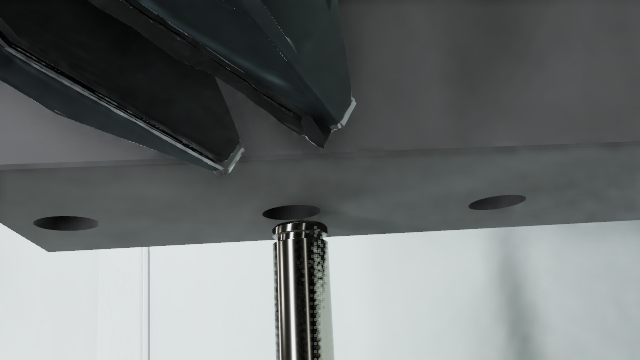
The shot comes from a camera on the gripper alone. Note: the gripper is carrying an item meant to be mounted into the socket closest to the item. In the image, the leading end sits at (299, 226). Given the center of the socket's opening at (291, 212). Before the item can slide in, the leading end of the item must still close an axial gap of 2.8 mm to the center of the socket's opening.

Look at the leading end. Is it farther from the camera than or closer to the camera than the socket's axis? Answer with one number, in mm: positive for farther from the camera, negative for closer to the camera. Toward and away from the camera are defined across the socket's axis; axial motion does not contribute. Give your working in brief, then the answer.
Leading end at (299, 226), socket at (291, 212)
Gap along the axis ≈ 2.8 mm
Pushed straight in, it lands at (298, 214)
Its miss has a component of 1.8 px farther from the camera
Scale that way ≈ 1.13 px/mm
Offset = 1.8 / 1.13 = 1.6 mm
Final answer: 1.6
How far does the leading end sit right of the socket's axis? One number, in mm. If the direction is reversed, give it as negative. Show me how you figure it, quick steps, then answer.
Leading end at (299, 226), socket at (291, 212)
Gap along the axis ≈ 2.8 mm
Pushed straight in, it lands at (298, 214)
Its miss has a component of 6.9 px right
Scale that way ≈ 4.59 px/mm
Offset = 6.9 / 4.59 = 1.5 mm
Final answer: 1.5
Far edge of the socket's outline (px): (292, 219)
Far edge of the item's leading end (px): (300, 232)
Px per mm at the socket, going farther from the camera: 1.1
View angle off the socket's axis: 76°
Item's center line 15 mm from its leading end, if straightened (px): (304, 295)
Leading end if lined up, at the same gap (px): (292, 225)
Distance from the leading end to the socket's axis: 2.2 mm
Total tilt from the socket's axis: 2°
